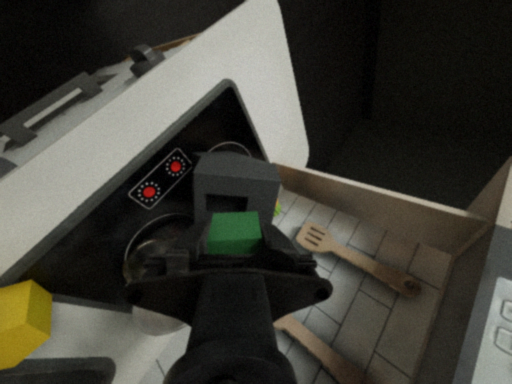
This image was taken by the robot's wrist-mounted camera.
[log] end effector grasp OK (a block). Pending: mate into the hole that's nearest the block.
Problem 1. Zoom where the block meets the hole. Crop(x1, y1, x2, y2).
crop(150, 150, 290, 290)
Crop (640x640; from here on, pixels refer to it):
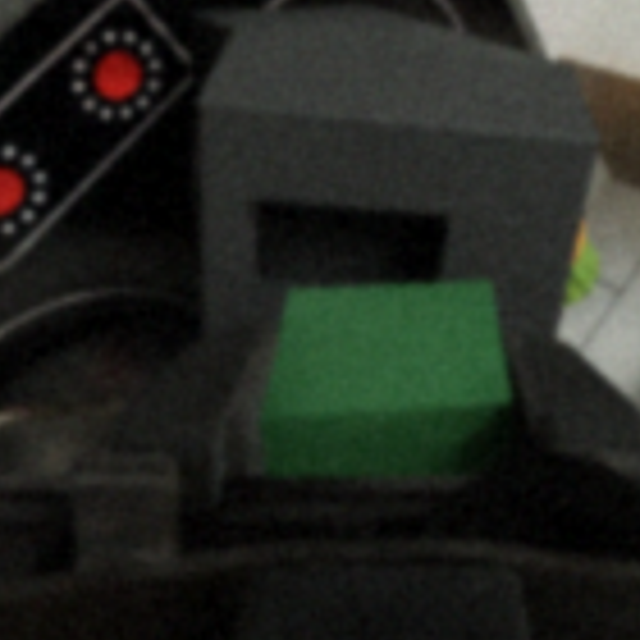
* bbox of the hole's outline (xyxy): [244, 198, 450, 332]

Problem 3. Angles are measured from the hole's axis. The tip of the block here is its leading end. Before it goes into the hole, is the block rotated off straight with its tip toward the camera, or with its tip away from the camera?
It's rotated with its tip away from the camera.

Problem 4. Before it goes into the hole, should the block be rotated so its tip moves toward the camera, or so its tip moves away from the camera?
It should be rotated so its tip moves toward the camera.

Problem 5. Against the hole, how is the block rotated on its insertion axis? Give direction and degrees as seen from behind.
Anticlockwise 7.8°

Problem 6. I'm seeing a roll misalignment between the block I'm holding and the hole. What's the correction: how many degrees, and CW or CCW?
7.8° CW

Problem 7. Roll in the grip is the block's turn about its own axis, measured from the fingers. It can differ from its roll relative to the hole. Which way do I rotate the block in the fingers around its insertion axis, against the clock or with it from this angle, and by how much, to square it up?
With the clock, 4.7°

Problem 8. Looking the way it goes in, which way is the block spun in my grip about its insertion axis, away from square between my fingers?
Counterclockwise
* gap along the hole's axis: 25.3 mm
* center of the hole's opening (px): (344, 269)
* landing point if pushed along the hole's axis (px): (396, 269)
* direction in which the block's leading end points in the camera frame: [-0.08, -0.41, 0.91]
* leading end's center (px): (393, 343)
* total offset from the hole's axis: 11.0 mm
